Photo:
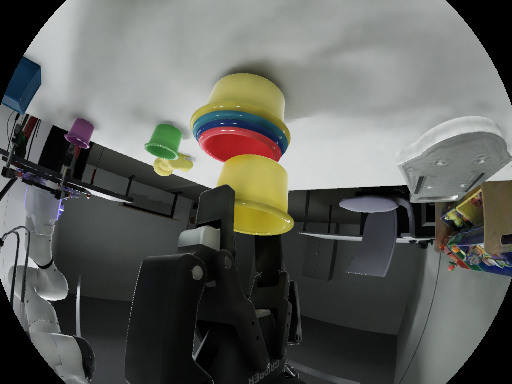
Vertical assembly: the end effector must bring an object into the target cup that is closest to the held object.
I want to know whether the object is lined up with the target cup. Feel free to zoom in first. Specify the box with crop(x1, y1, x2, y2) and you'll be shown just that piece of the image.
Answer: crop(140, 60, 350, 270)
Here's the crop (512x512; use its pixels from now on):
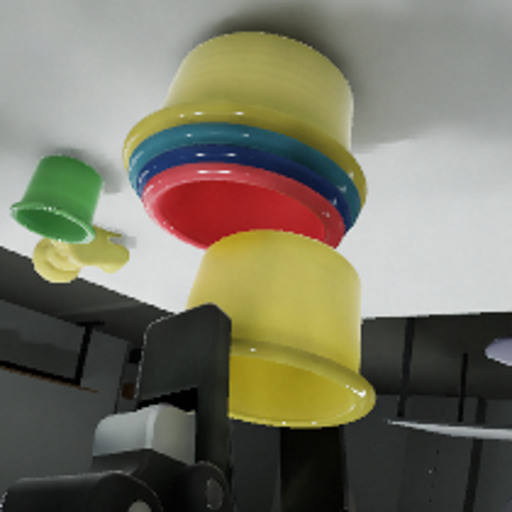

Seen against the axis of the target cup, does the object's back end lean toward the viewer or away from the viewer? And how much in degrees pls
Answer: 14° toward

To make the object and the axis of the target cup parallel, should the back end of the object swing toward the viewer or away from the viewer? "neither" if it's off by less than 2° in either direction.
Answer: away
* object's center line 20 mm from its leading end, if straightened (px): (270, 336)
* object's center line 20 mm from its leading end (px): (271, 331)
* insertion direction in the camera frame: [0.16, -0.96, 0.23]
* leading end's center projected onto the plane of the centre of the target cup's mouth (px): (288, 235)

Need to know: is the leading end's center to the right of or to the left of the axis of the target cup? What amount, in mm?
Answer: 16.2 mm right
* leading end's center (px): (281, 277)
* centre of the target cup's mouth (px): (240, 227)
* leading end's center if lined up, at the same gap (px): (231, 268)
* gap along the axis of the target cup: 15.2 mm
